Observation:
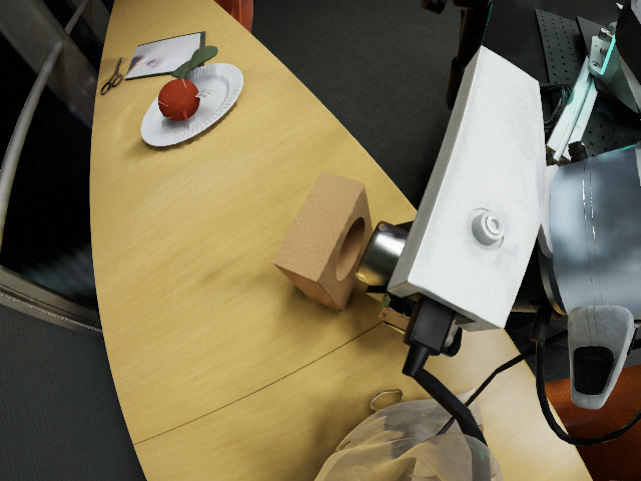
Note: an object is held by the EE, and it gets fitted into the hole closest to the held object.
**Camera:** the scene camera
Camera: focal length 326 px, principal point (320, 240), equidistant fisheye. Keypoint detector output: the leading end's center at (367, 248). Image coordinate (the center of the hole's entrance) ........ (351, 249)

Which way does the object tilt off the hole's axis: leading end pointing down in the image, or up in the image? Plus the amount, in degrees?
up, 4.5°

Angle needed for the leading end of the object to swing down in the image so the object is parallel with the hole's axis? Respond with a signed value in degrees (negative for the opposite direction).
4.5

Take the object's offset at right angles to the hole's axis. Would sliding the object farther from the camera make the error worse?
Yes

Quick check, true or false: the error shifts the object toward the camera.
False

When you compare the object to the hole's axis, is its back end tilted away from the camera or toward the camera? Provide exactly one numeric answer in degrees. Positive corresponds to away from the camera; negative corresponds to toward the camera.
9.6

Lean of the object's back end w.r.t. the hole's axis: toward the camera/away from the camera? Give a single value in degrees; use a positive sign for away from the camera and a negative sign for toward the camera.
9.6

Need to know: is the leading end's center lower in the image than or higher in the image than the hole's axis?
higher

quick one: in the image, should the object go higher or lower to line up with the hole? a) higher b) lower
b

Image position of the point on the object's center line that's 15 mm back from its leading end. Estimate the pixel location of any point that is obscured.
(382, 254)

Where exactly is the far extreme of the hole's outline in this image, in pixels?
(359, 251)

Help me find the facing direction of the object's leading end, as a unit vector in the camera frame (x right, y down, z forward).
[-0.89, -0.41, 0.19]

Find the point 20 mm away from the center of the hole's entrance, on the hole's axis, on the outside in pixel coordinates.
(372, 256)

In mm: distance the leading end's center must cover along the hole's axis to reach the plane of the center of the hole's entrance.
11 mm

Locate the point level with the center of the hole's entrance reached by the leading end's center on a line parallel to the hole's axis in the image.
(356, 244)

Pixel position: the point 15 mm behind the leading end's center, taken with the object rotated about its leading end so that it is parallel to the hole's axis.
(382, 253)

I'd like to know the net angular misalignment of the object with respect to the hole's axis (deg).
10.6°

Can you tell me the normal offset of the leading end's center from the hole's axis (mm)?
12 mm
